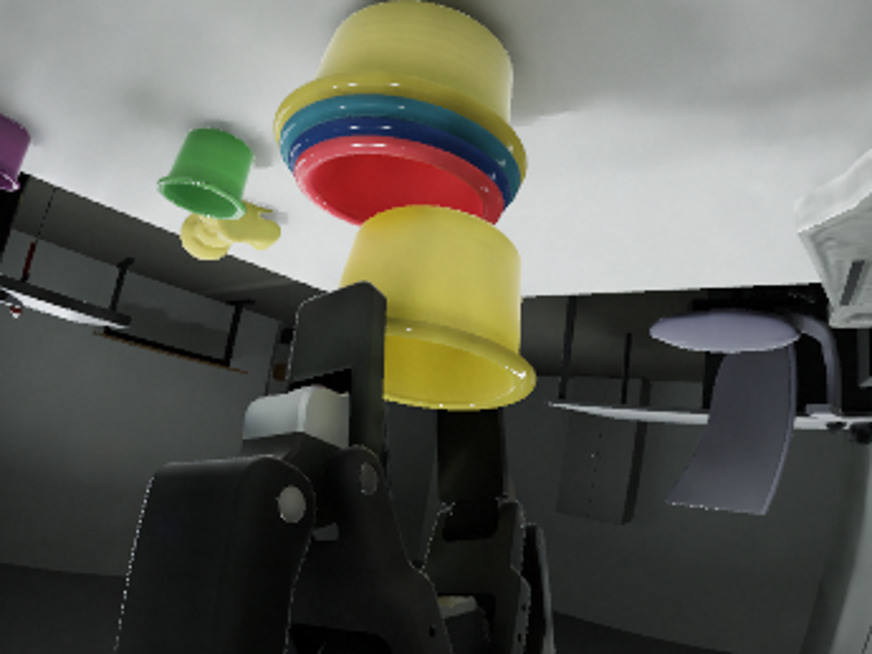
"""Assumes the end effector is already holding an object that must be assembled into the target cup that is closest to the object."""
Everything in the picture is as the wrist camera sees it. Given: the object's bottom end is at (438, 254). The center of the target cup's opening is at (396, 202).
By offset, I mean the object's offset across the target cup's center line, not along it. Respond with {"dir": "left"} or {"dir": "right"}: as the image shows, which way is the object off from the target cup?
{"dir": "right"}
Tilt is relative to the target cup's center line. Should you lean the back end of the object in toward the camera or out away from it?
away
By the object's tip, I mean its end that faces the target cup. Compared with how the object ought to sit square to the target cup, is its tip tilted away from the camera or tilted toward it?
Away from the camera
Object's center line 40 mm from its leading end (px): (416, 374)
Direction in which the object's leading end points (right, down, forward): [0.15, -0.87, 0.46]
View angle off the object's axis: 57 degrees
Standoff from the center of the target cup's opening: 15.2 mm
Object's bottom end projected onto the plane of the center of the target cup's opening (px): (445, 210)
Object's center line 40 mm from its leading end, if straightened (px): (416, 381)
